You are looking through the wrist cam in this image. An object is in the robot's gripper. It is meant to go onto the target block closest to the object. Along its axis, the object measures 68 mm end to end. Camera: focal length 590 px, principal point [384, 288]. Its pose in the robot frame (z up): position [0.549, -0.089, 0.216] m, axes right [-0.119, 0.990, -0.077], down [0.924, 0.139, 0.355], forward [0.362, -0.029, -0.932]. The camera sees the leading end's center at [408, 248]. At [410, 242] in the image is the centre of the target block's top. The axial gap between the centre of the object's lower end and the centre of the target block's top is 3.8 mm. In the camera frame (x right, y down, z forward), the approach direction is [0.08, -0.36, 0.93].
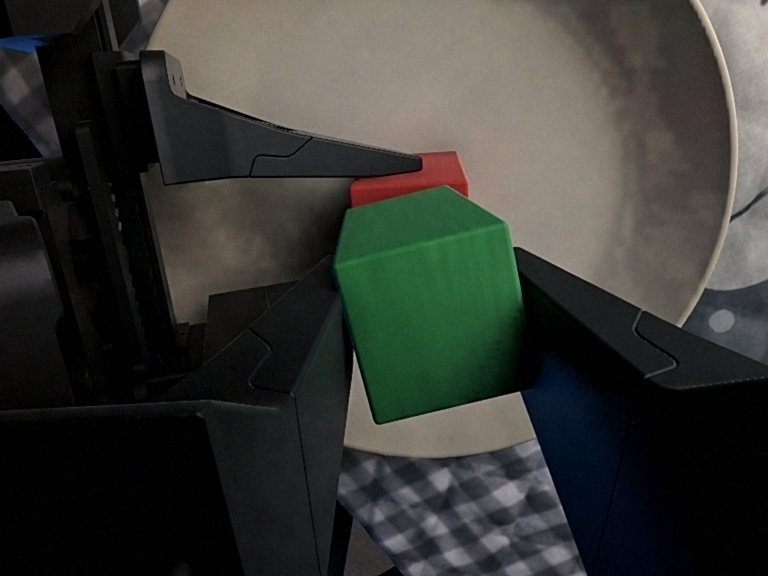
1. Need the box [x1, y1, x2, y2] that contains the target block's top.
[347, 179, 471, 299]

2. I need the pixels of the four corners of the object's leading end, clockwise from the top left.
[344, 209], [447, 183], [469, 285], [370, 309]

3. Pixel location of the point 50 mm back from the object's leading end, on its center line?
[427, 298]

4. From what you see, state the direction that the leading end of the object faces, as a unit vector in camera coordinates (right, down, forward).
[-0.03, -0.25, 0.97]

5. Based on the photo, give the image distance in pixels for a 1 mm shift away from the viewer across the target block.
3.5

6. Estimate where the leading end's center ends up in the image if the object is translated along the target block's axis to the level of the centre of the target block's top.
[408, 244]

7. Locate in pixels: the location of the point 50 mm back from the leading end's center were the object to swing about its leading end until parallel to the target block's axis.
[397, 325]

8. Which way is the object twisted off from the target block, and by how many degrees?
Counterclockwise, 10°

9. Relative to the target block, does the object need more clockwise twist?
Yes.

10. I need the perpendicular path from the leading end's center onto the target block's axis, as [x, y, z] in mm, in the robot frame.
[-0.6, 0.5, 0.0]

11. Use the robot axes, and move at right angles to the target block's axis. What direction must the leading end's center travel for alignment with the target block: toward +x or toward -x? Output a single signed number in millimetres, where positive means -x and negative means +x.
0.6

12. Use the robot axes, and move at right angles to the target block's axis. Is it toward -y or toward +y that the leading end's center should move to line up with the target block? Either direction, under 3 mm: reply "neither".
neither

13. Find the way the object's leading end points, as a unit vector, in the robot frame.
[0.12, -0.09, -0.99]

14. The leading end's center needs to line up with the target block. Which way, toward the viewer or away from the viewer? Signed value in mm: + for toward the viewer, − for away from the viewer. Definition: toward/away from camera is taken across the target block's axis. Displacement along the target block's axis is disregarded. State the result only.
0.6

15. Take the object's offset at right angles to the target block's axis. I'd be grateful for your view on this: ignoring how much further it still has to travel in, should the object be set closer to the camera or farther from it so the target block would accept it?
closer

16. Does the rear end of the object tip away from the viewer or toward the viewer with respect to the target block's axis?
toward

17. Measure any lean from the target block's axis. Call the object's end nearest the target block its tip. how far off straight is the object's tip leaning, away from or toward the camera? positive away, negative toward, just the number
+7°

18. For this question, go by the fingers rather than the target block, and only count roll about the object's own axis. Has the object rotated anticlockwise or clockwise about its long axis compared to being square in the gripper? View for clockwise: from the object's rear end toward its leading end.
anticlockwise

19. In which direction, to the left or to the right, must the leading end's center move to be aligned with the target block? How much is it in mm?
right, 0.5 mm

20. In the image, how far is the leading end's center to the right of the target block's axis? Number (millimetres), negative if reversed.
-0.5
